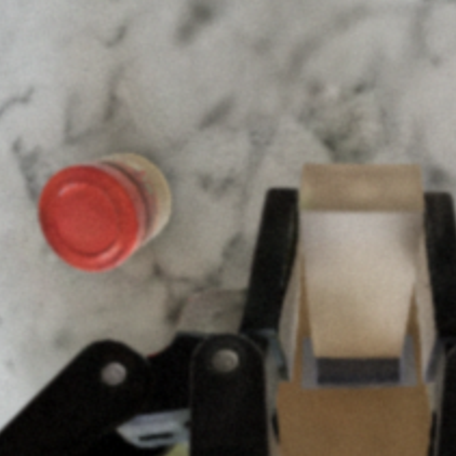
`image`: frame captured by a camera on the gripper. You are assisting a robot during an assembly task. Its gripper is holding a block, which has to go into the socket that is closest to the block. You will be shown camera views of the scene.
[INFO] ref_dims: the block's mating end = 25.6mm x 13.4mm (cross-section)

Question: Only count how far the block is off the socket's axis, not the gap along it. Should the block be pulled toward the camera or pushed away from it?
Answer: pulled
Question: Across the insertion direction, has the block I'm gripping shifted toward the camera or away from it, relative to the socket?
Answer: It has shifted away from the camera.
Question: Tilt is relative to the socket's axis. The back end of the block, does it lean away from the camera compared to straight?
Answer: No
